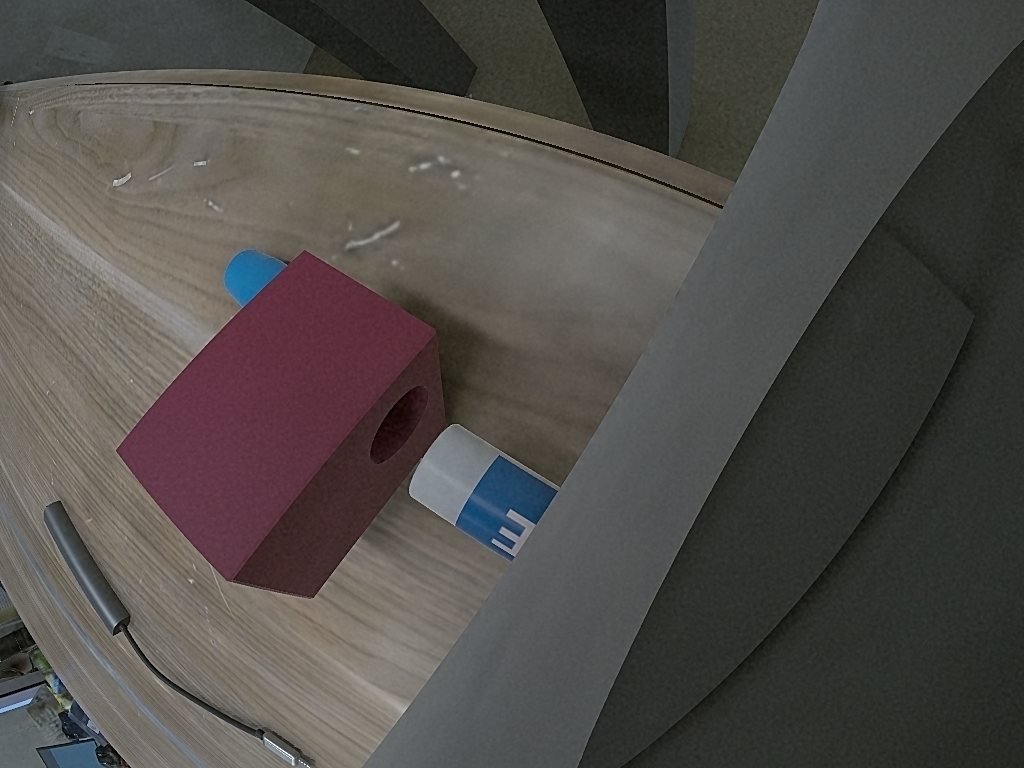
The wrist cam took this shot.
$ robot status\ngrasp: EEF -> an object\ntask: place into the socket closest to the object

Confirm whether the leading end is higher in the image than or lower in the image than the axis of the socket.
Lower

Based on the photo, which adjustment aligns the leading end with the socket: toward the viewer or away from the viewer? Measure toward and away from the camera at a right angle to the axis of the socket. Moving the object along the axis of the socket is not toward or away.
Away

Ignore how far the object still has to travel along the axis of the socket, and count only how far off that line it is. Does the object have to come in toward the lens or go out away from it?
out

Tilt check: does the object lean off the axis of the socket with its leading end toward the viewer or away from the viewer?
Toward

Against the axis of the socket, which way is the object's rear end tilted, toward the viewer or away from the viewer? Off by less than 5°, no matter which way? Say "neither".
neither

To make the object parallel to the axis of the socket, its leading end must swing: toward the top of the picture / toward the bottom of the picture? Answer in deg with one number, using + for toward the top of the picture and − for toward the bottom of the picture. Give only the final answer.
1

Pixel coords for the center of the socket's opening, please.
[400, 425]

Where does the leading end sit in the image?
[433, 459]

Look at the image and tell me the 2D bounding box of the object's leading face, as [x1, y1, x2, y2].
[407, 422, 457, 495]

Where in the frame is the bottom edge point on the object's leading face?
[409, 495]

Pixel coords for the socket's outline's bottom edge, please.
[374, 463]

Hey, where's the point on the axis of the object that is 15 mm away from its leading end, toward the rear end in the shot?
[492, 497]

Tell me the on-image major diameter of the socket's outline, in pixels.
92

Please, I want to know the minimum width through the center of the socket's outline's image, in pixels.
31

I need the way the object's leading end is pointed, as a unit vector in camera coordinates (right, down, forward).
[-0.85, -0.51, 0.17]

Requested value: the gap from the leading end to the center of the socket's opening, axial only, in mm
11.4

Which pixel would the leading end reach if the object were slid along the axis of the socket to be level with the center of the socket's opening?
[392, 430]
